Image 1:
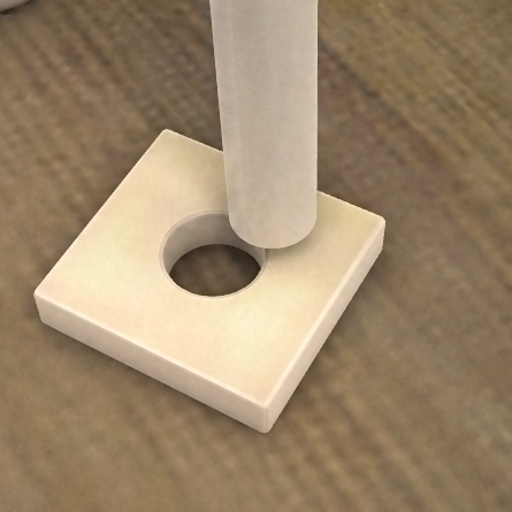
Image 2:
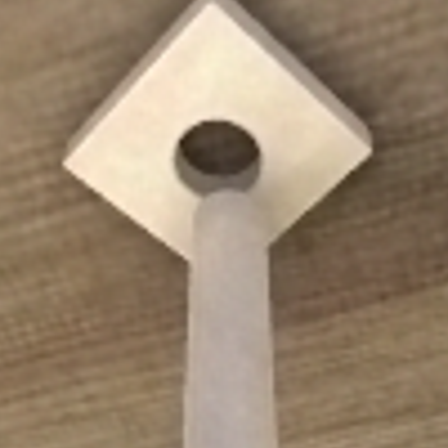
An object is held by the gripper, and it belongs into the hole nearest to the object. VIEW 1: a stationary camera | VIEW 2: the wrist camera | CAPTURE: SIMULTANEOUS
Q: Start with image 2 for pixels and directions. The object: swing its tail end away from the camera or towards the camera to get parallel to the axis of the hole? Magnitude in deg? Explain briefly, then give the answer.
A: If it were straight, the object would be seen about 33° from end-on
It's seen about 33° from end-on
Its tail end leans 33 - 33 = 0°
Final answer: 0 deg
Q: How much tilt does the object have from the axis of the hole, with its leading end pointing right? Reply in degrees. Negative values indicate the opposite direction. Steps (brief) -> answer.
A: Leading end at [229, 221]
50 mm back along its center line: [227, 384]
If it were straight, that would be at [220, 385]
The difference has a component of 7.2 px right
At about 5.87 px/mm, that's 7.2 / 5.87 = 1.2 mm
Its tail end leans asin(1.2 / 50) = 1° that way, so its leading end points left
Final answer: -1
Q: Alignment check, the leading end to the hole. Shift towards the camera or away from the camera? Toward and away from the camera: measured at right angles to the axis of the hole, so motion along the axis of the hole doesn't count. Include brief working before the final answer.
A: Image 2: leading end at [229, 221], hole at [218, 161]
Image 1: leading end at [272, 215], hole at [213, 253]
Let g be the gap along the axis, d the offset away from image 2's camera, and s the offset to the right in image 2
s ≈ 2.9 mm
In image 2 it looks 11.5 mm out along the axis: 0.5 g + 0.87 d - 0.01 s = 11.5
In image 1 it looks 10.4 mm across the axis (right is positive): 1.0 d - 0.08 s = 10.4
Solving: g = 4.6 mm, d = 10.6 mm
Final answer: towards
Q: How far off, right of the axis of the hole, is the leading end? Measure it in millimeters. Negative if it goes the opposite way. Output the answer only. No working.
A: 2.9
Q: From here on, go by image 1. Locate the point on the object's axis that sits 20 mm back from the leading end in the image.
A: [271, 133]
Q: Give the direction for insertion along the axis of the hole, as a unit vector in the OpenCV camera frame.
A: [0.05, 0.58, 0.82]
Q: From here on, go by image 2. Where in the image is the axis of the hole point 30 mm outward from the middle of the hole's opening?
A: [211, 248]
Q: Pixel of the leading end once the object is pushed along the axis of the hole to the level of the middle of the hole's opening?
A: [229, 209]
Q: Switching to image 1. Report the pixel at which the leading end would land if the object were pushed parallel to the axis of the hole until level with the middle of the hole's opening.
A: [272, 230]
